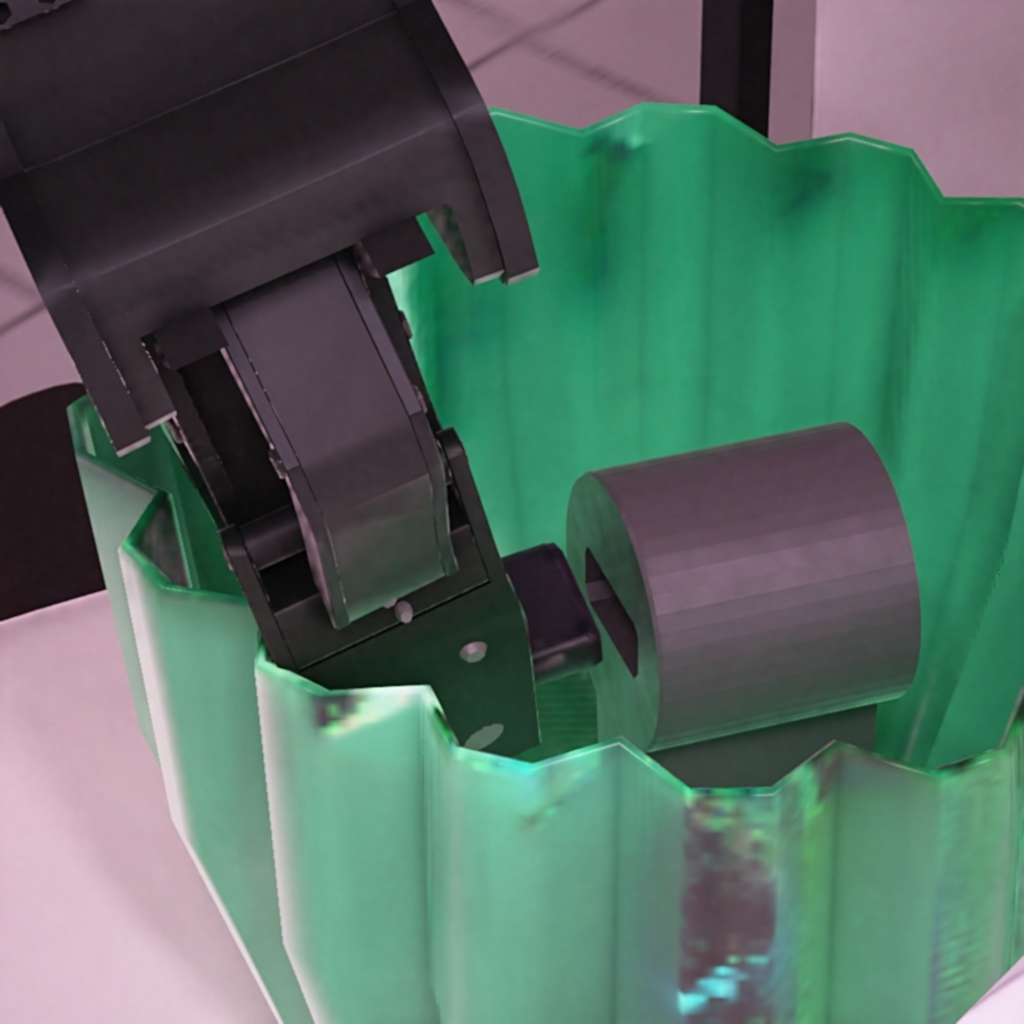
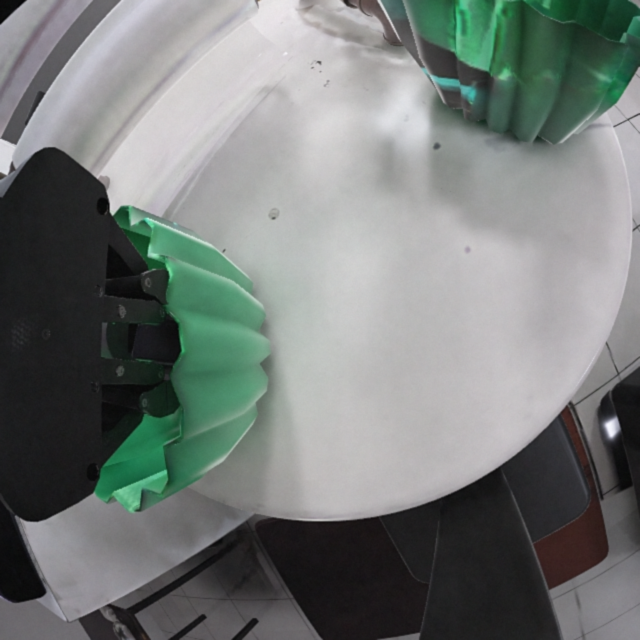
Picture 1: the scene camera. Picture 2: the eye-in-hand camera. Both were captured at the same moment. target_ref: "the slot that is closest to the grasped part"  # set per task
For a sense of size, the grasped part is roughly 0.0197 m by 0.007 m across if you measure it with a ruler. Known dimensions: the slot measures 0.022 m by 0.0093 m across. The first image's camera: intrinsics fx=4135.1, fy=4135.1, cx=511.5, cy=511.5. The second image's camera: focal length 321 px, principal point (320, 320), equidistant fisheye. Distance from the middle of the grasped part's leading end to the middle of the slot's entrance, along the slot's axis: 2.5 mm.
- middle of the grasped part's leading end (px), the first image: (583, 600)
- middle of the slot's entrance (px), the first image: (611, 612)
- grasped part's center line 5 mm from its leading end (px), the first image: (549, 611)
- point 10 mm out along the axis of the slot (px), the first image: (542, 627)
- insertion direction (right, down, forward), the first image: [0.95, -0.19, 0.25]
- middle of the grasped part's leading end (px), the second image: (137, 342)
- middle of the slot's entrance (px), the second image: (134, 333)
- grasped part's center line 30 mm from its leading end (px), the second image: (177, 344)
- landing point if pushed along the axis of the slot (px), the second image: (135, 341)
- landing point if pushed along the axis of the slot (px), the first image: (600, 596)
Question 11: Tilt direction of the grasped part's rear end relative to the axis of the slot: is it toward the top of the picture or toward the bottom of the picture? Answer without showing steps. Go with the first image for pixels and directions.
down
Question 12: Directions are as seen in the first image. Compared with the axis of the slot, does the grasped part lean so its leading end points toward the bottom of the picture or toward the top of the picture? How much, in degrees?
up, 6°
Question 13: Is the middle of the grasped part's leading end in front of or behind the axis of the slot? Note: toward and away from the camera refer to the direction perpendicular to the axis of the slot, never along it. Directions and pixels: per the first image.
behind
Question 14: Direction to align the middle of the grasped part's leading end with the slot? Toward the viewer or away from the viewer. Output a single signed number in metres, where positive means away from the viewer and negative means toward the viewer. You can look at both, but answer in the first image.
-0.0038
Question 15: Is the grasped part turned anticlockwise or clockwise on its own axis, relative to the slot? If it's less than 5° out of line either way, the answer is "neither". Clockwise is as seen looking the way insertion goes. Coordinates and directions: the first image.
clockwise
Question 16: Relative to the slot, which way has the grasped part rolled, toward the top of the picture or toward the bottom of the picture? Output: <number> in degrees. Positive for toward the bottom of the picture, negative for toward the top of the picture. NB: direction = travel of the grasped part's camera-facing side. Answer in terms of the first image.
+13
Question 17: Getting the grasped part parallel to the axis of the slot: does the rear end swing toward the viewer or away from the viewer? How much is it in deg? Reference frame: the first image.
toward, 5°
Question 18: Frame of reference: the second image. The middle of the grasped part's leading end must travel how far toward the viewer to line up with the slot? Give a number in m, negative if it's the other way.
+0.0005
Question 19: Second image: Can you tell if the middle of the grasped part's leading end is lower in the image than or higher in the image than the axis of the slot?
lower
